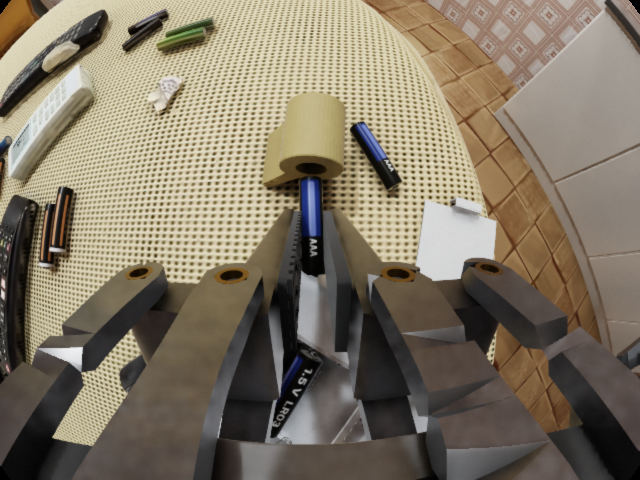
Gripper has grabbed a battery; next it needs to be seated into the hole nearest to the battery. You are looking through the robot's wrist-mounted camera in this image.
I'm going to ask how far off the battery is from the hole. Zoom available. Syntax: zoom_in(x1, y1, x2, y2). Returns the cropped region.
zoom_in(230, 130, 370, 270)
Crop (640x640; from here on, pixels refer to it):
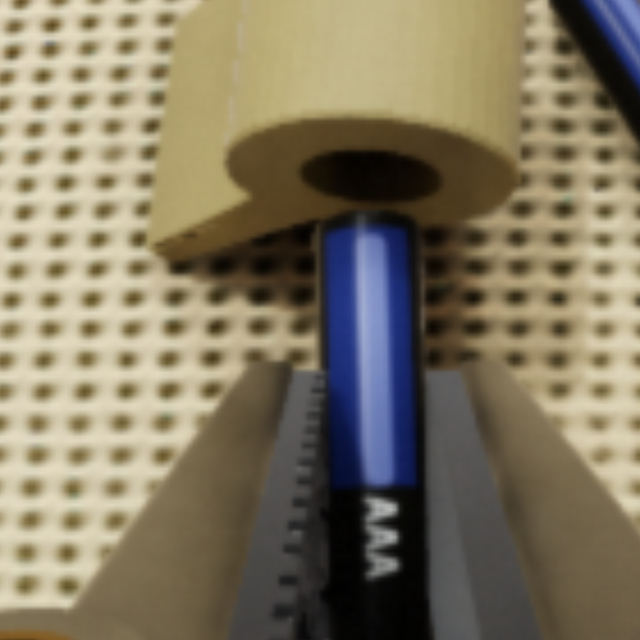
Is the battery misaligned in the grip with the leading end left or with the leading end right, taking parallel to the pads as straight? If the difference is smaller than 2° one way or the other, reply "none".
none
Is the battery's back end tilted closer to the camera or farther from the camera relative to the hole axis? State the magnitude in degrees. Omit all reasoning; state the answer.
closer, 1.0°
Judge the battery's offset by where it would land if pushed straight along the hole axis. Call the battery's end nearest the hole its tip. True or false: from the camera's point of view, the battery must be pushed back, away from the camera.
False
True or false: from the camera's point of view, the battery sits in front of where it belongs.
False
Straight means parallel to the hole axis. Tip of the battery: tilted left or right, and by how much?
Left by 5.7°
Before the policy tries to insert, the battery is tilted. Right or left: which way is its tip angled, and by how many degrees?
Left, 5.7 degrees
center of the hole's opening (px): (370, 177)
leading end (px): (367, 224)
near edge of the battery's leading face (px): (369, 204)
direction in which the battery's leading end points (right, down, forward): [-0.04, -0.99, 0.13]
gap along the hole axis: 4.1 mm
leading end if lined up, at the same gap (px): (367, 216)
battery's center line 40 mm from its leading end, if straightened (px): (338, 628)
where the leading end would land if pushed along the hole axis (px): (370, 186)
